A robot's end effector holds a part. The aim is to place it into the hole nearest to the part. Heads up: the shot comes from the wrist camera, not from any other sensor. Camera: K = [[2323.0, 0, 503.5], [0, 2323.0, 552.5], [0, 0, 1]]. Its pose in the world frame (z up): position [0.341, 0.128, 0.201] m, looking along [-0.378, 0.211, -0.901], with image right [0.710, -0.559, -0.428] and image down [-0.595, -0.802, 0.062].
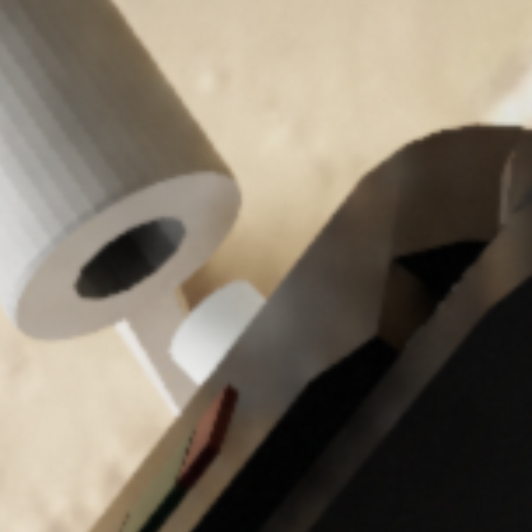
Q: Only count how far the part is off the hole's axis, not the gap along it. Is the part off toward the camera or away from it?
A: away
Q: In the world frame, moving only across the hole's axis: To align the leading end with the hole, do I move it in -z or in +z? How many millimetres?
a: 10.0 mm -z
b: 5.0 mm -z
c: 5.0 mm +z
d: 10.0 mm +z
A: c
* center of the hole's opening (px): [130, 259]
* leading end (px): [210, 320]
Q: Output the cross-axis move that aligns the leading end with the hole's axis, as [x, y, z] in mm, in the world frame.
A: [-0.2, 0.0, 5.0]
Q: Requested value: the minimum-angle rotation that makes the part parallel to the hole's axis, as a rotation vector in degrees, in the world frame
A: [-4, 0, -9]
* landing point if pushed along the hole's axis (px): [170, 261]
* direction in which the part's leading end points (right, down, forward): [-0.69, -0.69, 0.21]
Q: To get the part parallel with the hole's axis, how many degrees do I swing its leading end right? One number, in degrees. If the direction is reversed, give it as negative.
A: 10
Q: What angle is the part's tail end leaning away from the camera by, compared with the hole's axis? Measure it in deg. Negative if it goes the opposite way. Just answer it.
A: -1
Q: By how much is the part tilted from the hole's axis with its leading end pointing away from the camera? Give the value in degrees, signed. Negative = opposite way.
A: 1
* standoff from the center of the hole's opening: 5.7 mm
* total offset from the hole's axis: 5.0 mm
